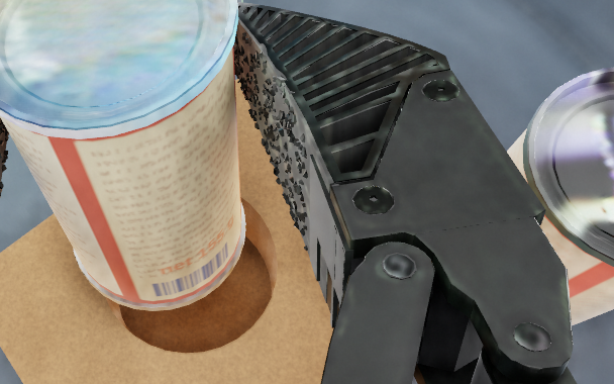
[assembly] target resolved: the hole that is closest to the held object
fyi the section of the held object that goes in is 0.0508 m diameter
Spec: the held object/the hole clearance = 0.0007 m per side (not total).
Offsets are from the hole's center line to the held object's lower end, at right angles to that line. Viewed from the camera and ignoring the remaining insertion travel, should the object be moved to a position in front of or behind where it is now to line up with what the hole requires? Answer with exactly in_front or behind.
in_front
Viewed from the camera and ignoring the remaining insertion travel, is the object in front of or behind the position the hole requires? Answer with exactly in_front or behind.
behind
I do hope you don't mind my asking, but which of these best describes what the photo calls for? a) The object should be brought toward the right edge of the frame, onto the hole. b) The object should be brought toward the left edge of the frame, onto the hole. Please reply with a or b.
a
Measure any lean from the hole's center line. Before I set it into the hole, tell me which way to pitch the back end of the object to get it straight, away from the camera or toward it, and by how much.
Toward the camera by 8°
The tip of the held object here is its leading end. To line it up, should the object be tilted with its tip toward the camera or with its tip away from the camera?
Tilt it 8° with its tip away from the camera.
